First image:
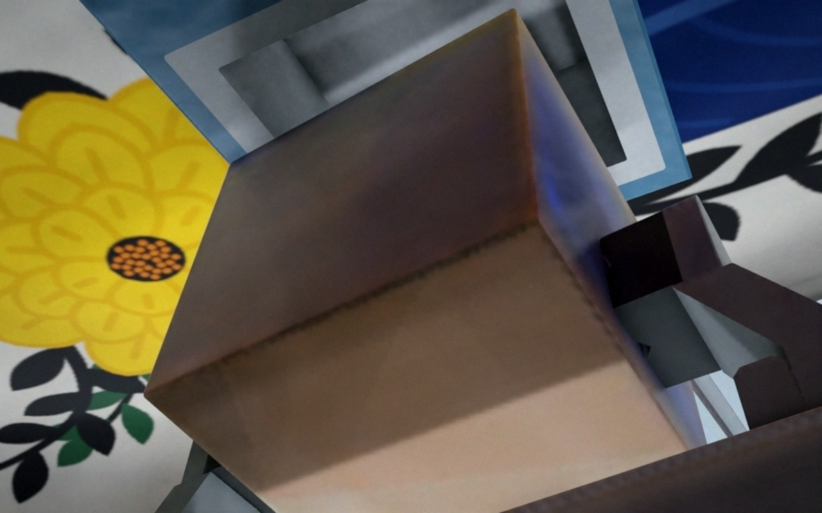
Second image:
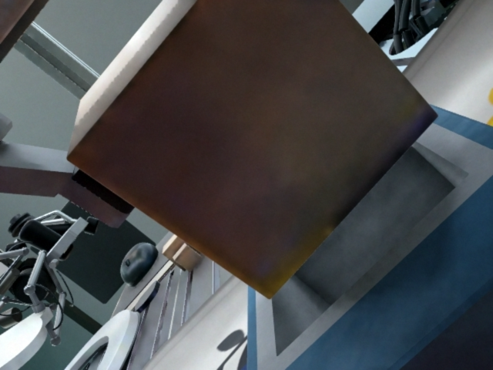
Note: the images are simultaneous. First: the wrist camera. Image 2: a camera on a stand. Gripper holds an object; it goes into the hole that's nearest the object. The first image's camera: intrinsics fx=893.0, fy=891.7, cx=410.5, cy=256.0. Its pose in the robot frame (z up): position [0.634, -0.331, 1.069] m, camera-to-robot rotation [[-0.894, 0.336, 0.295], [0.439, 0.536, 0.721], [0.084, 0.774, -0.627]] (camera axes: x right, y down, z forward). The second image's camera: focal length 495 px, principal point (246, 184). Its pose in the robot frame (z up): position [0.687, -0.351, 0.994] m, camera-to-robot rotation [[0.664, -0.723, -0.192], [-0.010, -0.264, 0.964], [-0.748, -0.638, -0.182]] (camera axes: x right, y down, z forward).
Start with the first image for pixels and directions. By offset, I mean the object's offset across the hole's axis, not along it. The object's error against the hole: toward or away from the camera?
Away
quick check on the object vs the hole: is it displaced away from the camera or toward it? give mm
away from the camera, 9.0 mm
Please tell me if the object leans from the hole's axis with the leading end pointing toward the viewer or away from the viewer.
away
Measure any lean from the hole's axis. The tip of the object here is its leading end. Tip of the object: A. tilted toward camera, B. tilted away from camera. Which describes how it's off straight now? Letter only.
B
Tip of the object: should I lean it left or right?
Left.
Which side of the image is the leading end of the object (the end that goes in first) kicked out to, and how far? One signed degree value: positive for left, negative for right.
-6°
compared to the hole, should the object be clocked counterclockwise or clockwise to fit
clockwise
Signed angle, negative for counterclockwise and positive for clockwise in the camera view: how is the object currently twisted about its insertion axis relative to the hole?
-7°
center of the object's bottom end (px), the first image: (449, 210)
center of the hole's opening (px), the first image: (438, 118)
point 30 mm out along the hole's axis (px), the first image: (456, 237)
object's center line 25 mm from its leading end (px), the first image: (446, 297)
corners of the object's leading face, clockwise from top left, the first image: (229, 162), (514, 5), (657, 255), (401, 360)
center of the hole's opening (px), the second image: (343, 223)
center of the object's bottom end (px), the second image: (307, 170)
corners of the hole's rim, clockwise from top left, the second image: (391, 126), (469, 173), (276, 357), (267, 252)
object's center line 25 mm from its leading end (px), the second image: (245, 116)
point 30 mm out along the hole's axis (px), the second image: (263, 153)
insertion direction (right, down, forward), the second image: [0.75, 0.64, 0.18]
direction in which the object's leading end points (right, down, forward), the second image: [0.71, 0.57, 0.42]
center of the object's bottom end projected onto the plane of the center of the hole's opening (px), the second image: (345, 205)
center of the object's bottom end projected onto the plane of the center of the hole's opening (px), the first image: (440, 151)
